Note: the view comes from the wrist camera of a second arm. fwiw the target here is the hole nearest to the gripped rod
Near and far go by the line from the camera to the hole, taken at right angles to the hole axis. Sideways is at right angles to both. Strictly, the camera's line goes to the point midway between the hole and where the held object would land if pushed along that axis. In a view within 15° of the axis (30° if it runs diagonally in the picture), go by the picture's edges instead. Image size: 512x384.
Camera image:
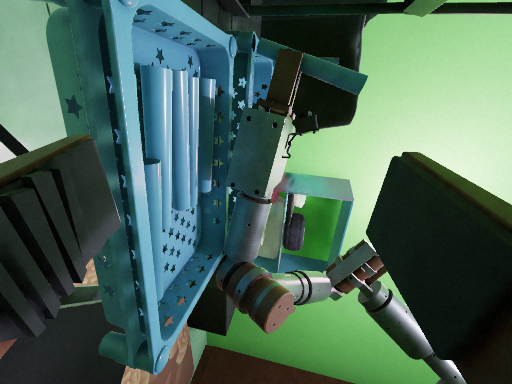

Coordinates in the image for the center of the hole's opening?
(254, 42)
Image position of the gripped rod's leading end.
(259, 45)
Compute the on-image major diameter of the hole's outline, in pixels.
19 px
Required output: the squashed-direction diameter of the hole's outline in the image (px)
4 px
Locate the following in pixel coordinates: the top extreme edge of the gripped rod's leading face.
(261, 37)
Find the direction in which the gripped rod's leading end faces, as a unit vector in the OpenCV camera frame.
[-0.90, -0.42, 0.13]
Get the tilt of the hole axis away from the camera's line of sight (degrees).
77°
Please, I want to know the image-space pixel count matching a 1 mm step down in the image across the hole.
1.0
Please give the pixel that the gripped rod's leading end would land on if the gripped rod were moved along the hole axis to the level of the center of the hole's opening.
(253, 45)
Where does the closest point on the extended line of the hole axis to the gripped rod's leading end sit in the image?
(259, 42)
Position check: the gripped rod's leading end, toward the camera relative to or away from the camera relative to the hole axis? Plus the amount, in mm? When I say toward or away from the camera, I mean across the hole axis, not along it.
Hard to tell from this view: probably between 20.0 mm toward and 2.0 mm away. I'd look again from closer, or from another side.
